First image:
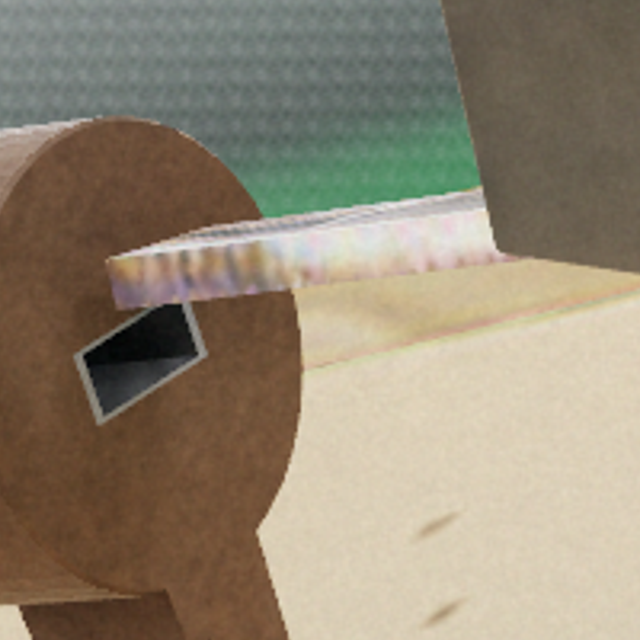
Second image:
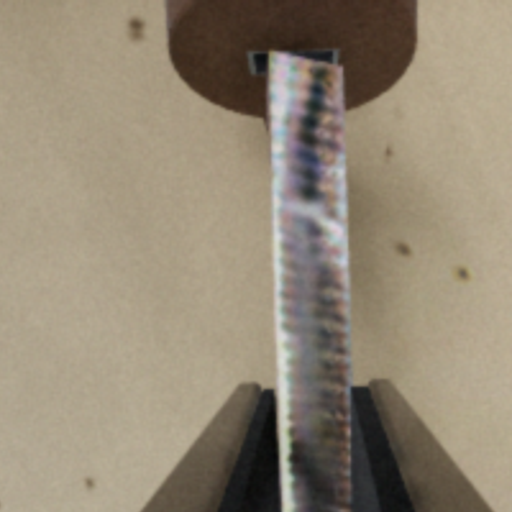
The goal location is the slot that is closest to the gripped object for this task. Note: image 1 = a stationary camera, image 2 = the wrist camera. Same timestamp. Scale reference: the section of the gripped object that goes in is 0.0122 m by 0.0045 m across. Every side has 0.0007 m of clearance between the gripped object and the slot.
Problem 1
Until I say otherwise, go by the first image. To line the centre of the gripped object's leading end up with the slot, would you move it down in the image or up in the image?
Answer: down
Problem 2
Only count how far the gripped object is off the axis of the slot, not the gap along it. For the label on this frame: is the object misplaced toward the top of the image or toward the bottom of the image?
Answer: Top
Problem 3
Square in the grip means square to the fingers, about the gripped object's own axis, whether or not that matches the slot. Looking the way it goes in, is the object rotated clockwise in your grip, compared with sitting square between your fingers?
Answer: Yes
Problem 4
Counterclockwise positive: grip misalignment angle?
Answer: -12°
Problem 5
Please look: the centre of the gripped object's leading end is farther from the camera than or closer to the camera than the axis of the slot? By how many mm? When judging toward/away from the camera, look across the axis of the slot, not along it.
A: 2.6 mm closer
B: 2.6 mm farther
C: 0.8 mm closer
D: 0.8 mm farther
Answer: C
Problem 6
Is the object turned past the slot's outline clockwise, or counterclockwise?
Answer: clockwise
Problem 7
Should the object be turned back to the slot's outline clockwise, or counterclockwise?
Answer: counterclockwise
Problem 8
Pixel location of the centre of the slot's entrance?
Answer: x=141, y=355
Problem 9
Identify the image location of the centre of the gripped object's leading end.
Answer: x=156, y=269
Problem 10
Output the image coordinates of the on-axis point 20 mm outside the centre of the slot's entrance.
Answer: x=306, y=339
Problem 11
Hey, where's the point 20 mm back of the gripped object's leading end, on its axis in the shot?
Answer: x=320, y=248
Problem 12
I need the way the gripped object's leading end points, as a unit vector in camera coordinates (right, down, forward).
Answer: [-0.71, 0.10, 0.70]
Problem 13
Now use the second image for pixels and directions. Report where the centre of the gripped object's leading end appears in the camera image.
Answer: x=303, y=61
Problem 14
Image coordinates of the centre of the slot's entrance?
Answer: x=293, y=62
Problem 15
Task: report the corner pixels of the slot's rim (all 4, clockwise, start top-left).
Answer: x=252, y=53, x=333, y=51, x=331, y=71, x=255, y=73
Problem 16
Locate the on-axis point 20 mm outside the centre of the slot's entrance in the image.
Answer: x=297, y=185
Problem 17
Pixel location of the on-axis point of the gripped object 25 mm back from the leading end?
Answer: x=307, y=224
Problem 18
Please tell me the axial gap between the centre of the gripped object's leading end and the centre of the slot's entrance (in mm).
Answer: 3.7
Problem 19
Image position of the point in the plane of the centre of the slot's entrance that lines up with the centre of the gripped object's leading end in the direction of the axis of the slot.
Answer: x=303, y=36
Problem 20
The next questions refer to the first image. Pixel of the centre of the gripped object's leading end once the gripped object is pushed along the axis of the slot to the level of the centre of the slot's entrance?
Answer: x=126, y=272
